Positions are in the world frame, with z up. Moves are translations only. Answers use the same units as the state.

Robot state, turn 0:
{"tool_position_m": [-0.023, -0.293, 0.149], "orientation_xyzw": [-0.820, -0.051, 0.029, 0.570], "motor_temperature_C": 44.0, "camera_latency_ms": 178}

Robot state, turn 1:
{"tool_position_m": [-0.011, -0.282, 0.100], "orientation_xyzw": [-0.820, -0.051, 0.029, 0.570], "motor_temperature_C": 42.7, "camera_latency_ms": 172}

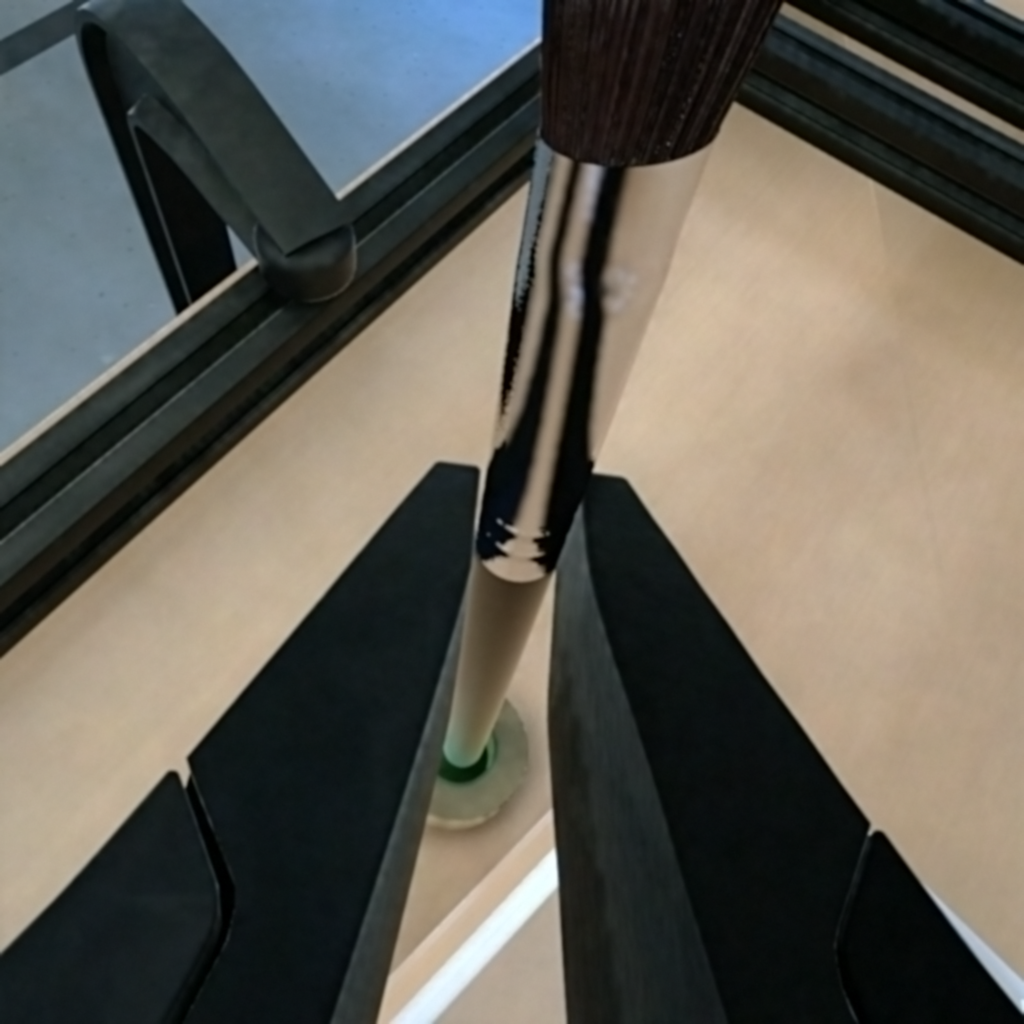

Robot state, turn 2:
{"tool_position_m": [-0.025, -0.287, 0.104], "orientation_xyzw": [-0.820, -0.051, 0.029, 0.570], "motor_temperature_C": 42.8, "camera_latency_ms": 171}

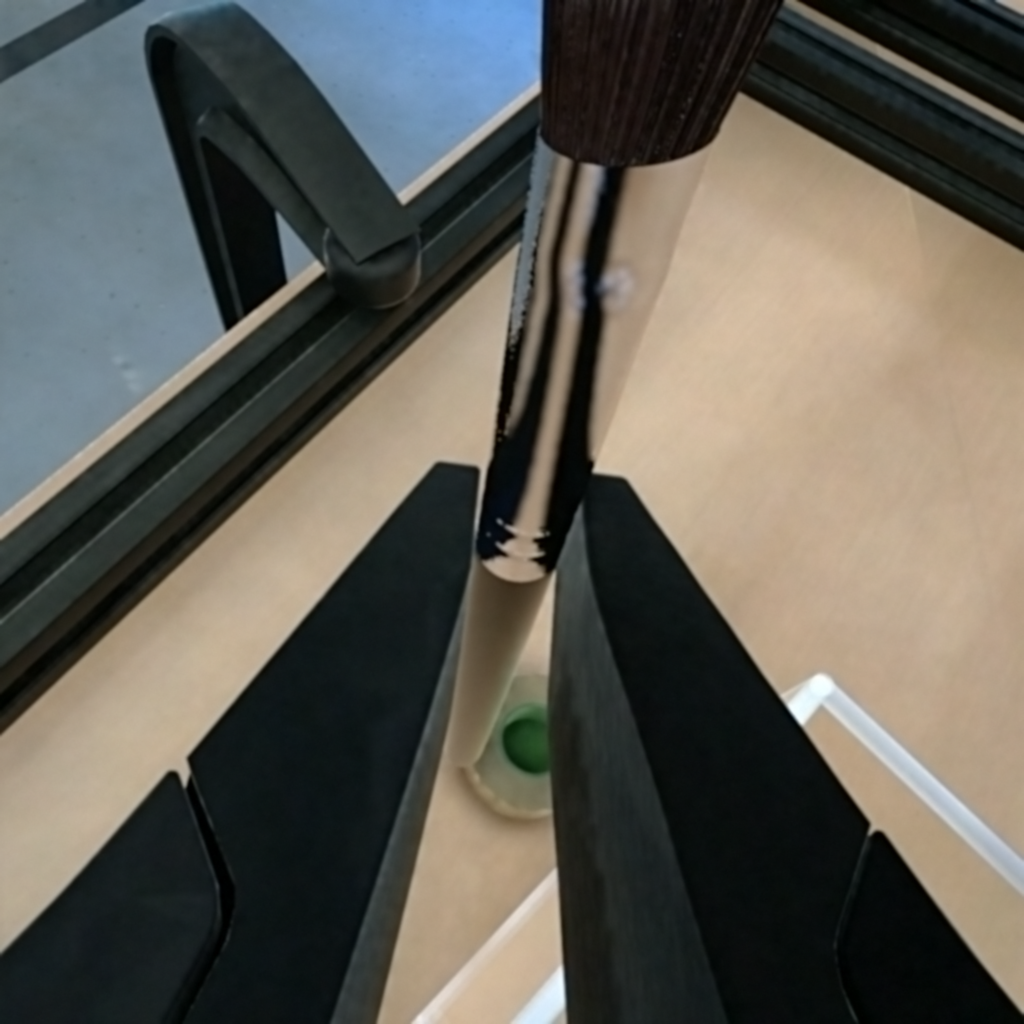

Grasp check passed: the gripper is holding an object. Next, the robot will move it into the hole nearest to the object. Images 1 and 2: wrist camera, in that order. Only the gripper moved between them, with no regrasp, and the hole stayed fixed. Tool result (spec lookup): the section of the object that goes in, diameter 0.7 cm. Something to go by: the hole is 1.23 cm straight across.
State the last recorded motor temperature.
42.8 C

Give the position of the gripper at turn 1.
[-0.011, -0.282, 0.100]

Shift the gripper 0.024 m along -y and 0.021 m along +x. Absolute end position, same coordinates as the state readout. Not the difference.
[-0.004, -0.311, 0.104]
